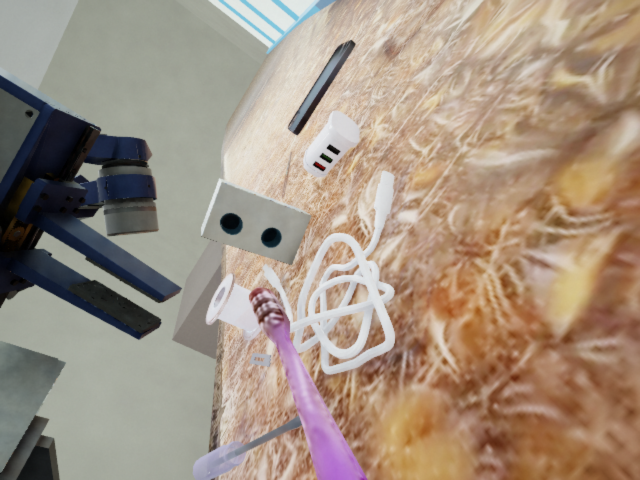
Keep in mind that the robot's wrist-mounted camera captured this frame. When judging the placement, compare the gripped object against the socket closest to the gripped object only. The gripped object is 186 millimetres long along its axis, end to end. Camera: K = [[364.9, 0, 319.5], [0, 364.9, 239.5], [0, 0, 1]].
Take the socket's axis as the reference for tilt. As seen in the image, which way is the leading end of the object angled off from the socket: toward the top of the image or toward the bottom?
top
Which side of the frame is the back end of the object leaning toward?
Right
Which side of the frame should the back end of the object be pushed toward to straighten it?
Left
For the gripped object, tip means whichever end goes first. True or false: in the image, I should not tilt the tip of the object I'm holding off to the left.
True
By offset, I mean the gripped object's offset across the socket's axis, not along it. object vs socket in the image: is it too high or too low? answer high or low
low
